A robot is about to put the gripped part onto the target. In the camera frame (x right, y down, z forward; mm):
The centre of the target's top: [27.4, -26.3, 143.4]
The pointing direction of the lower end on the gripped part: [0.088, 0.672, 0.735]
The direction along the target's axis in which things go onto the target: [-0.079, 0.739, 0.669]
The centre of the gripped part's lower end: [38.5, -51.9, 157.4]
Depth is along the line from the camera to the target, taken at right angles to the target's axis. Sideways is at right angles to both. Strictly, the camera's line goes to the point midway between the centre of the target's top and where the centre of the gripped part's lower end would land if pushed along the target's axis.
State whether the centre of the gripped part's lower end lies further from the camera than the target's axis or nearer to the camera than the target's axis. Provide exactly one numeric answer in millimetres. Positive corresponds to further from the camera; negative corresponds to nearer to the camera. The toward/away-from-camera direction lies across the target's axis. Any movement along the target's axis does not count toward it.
29.2
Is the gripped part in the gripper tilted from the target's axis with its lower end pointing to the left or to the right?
Right
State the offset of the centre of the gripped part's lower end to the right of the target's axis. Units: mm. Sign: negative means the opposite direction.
2.5
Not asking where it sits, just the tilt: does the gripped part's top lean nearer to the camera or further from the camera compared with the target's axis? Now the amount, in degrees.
Nearer, 8°
